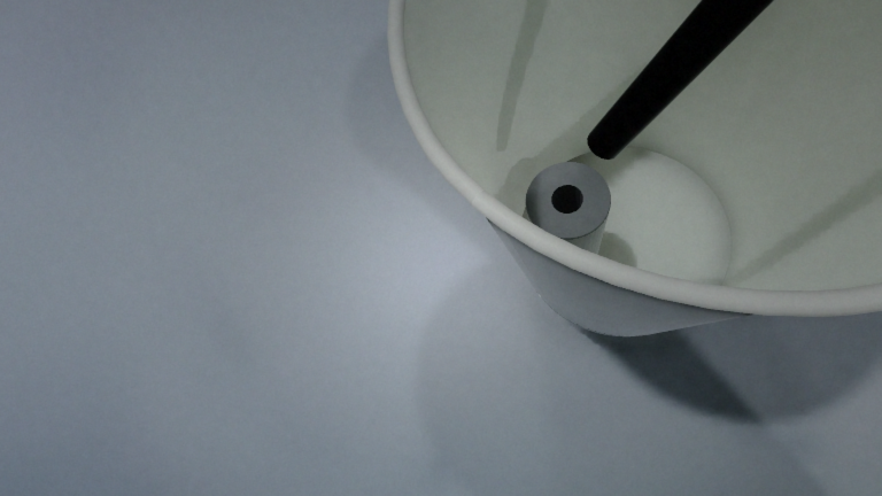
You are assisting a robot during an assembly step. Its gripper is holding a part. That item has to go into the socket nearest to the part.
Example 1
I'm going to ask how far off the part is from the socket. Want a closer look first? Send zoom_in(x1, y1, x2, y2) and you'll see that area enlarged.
zoom_in(470, 0, 870, 400)
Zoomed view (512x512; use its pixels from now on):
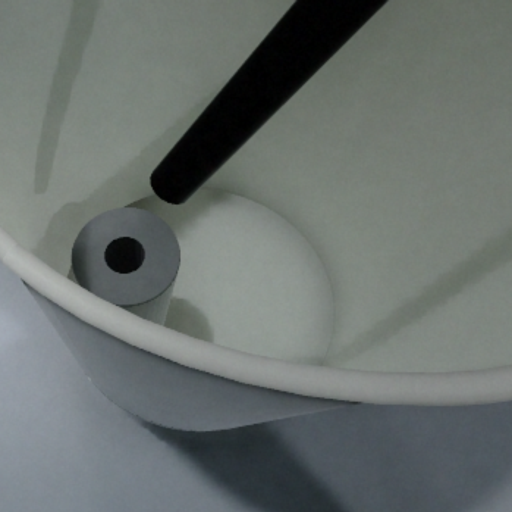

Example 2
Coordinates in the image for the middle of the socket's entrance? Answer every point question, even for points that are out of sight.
(124, 255)

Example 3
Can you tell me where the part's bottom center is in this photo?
(170, 185)

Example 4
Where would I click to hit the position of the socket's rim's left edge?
(104, 254)

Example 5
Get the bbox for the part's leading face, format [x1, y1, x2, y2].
[150, 166, 191, 204]

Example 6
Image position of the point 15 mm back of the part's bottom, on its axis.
(268, 79)

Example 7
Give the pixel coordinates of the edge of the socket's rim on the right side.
(145, 256)

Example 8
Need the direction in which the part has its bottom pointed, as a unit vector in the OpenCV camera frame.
[-0.21, 0.38, 0.90]

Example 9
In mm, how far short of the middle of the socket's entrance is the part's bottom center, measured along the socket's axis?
28.9 mm

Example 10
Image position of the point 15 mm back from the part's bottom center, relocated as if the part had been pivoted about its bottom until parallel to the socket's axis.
(185, 96)

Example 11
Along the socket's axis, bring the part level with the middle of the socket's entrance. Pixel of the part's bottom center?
(155, 277)

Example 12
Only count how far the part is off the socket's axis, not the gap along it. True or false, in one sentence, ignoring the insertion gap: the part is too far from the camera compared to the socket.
False, it is not too far from the camera.

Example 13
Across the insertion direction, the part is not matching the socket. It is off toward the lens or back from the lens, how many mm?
Toward the lens, 3.3 mm.

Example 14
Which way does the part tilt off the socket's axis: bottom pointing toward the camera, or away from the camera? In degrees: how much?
Toward, 11°

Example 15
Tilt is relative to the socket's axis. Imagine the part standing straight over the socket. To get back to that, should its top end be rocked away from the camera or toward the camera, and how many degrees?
Toward the camera, 11 degrees.

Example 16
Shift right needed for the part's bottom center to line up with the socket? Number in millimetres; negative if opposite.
-4.8

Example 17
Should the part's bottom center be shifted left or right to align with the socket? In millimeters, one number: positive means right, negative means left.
-4.8
